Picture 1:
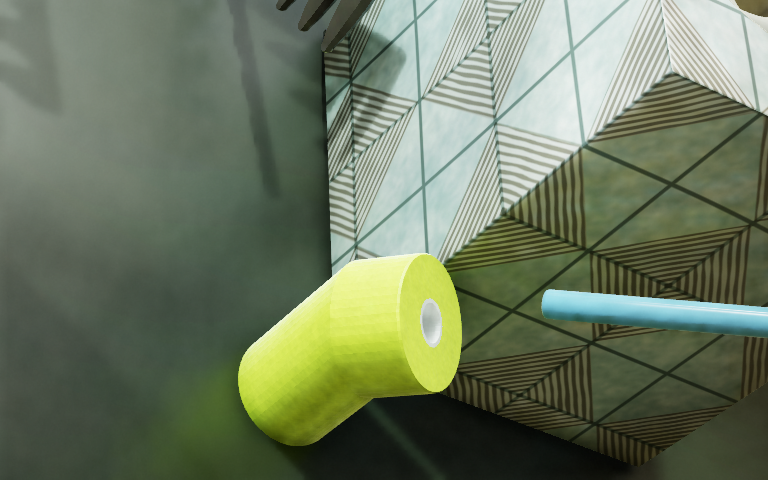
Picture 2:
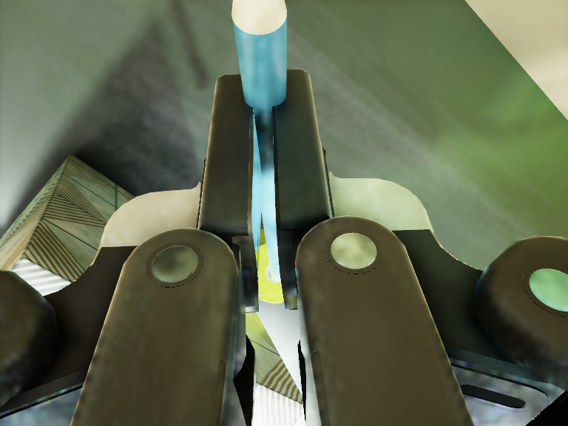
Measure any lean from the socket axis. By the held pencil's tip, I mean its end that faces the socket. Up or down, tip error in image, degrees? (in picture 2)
Down 10.9°

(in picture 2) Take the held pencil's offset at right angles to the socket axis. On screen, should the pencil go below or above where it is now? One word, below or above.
above

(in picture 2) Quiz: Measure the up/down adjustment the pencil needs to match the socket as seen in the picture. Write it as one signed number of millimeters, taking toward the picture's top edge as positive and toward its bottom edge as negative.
+1.7 mm

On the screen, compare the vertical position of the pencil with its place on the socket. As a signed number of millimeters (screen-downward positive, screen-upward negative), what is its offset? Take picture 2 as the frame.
+1.7 mm

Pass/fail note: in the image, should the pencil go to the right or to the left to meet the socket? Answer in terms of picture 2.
To the right

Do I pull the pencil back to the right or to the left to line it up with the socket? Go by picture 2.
right

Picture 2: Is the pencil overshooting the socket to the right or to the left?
left

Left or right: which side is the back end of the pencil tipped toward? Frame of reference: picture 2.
Left
